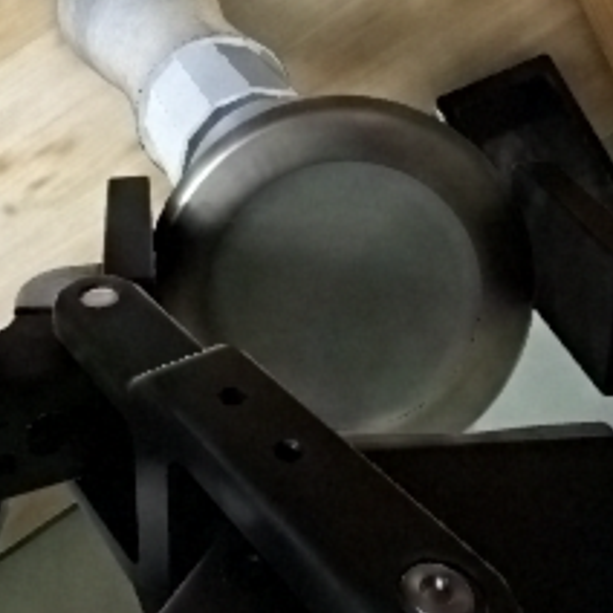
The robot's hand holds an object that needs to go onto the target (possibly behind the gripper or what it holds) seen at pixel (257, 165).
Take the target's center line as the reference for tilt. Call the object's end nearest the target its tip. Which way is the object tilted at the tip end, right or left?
Right
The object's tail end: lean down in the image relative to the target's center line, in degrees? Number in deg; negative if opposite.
-12
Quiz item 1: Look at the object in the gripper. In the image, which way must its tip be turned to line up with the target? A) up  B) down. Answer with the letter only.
A
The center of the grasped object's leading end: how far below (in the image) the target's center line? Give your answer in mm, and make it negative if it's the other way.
-2.5
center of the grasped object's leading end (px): [287, 199]
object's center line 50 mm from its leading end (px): [329, 270]
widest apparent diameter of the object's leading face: 210 px
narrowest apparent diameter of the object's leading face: 204 px
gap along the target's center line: 24.5 mm
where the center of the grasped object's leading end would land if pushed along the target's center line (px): [254, 157]
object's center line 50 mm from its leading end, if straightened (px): [380, 320]
